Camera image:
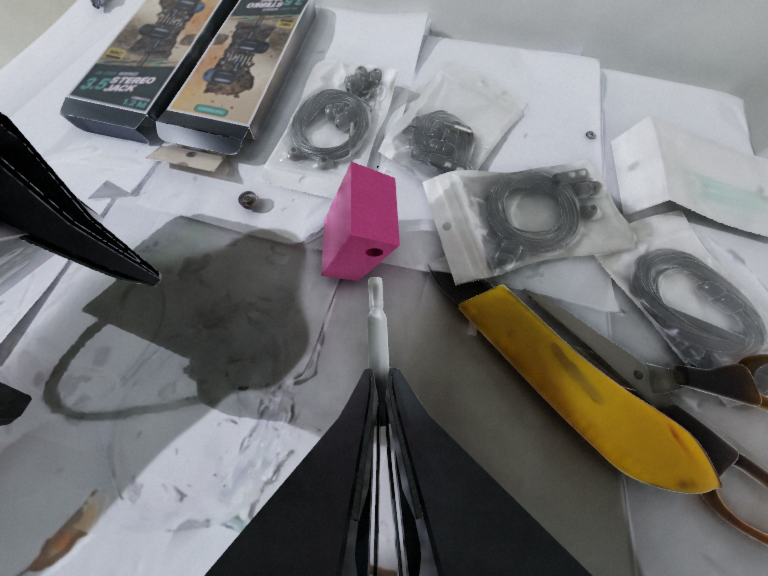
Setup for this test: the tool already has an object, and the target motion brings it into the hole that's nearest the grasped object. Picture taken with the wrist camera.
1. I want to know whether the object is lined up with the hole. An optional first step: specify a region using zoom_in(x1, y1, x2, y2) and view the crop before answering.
zoom_in(280, 200, 450, 370)
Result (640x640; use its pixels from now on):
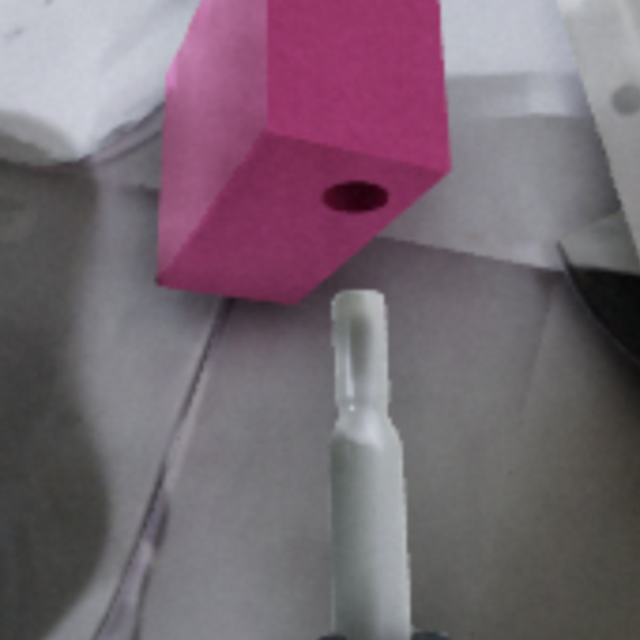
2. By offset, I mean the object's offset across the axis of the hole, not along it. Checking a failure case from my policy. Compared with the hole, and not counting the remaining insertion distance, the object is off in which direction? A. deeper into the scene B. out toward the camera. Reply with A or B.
B
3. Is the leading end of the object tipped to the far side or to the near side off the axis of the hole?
near side
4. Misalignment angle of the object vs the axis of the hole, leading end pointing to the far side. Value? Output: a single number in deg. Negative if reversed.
-4
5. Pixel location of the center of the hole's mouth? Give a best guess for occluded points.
(355, 197)
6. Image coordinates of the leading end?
(358, 295)
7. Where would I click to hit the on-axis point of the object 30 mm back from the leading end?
(369, 550)
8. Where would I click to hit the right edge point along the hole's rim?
(389, 197)
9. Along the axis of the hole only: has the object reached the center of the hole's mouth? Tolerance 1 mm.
no
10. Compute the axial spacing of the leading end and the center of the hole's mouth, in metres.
0.0178 m
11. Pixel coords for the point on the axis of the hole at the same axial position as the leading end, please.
(358, 320)
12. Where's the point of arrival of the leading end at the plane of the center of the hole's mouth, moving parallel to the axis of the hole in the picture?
(354, 164)
